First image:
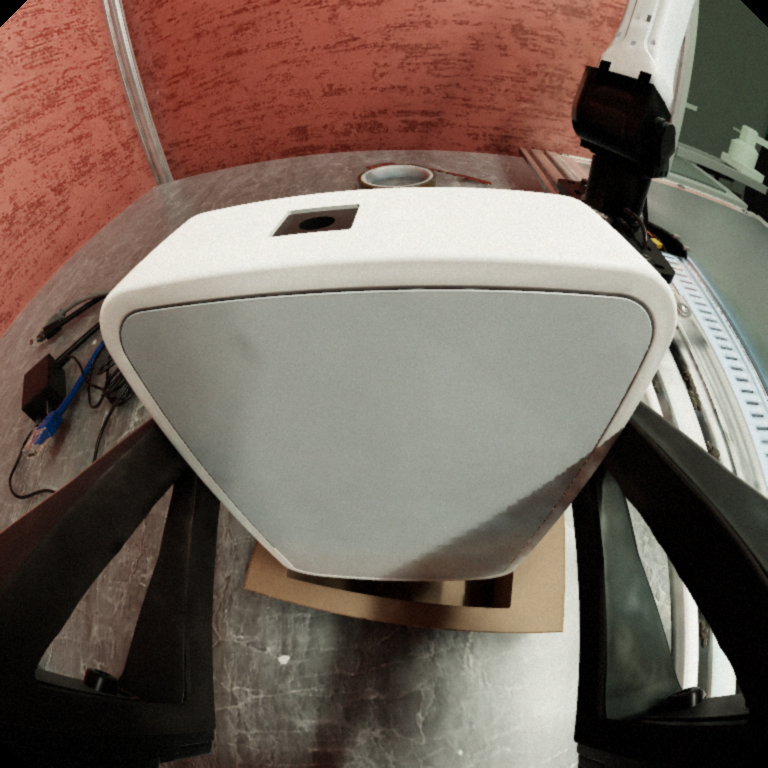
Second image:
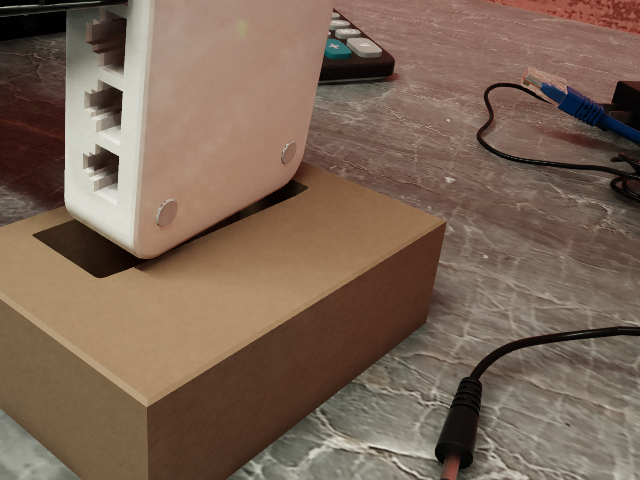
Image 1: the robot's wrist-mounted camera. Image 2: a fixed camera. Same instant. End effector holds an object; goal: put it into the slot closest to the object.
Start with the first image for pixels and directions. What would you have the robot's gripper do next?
Tilt the object's tail end 6.4° down in the image, pivoting on its bottom. Roll it 6.8° clockwise, as seen from its tail end. Move the object 2.6 mm down in the image. Then slide it straight in.
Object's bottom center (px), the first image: [399, 549]
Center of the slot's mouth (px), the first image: [402, 558]
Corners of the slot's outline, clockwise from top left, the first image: [304, 503], [515, 528], [511, 608], [285, 576]
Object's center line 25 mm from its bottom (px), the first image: [396, 520]
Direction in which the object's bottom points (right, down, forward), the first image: [0.07, 0.70, 0.71]
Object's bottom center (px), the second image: [194, 202]
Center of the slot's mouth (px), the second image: [185, 209]
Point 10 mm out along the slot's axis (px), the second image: [185, 175]
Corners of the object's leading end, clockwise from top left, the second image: [76, 225], [232, 155], [291, 184], [145, 265]
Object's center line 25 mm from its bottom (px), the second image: [205, 116]
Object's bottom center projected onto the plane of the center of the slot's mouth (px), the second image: [194, 211]
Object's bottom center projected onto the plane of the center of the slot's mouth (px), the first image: [399, 551]
